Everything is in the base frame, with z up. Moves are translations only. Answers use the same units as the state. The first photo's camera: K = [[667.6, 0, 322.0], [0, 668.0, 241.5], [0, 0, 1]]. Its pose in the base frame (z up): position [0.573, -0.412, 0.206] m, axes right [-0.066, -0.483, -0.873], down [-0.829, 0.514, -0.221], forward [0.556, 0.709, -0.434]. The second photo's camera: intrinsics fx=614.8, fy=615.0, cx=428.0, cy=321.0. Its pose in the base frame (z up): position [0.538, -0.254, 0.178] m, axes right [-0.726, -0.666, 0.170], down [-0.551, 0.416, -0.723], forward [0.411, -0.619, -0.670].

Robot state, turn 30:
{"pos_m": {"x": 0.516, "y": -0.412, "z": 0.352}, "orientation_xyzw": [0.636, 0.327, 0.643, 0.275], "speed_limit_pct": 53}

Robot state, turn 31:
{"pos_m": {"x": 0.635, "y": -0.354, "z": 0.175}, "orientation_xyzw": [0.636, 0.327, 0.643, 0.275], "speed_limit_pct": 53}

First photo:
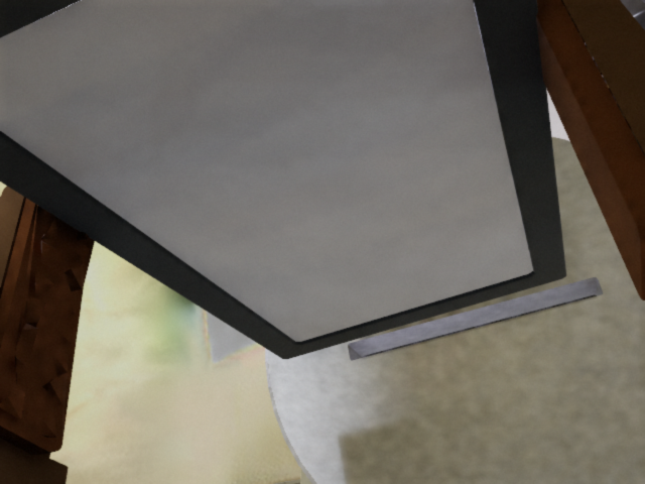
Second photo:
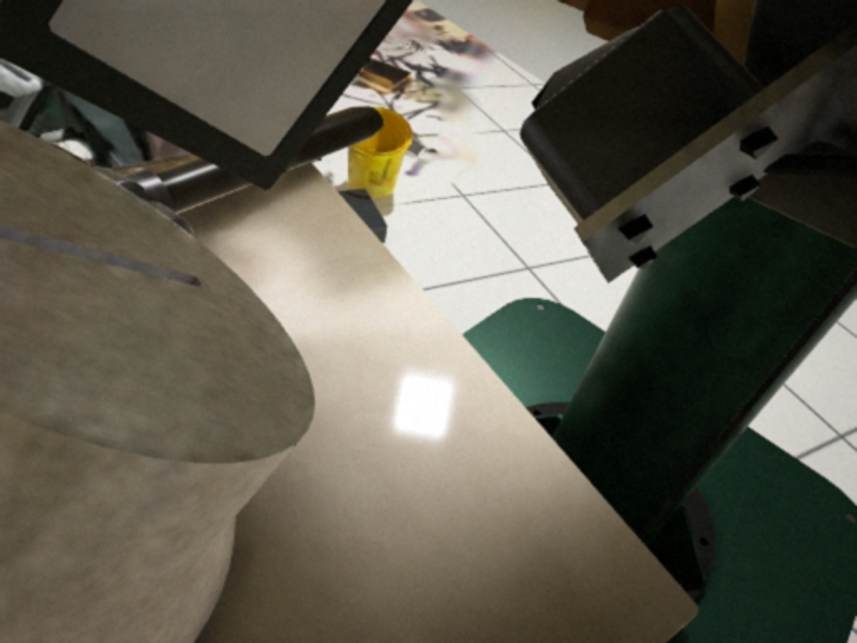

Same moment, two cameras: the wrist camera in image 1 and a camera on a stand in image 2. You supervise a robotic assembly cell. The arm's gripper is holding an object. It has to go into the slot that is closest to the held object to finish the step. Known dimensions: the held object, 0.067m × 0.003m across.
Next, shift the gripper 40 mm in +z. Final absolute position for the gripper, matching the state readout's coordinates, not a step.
{"x": 0.635, "y": -0.354, "z": 0.215}
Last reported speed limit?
53%
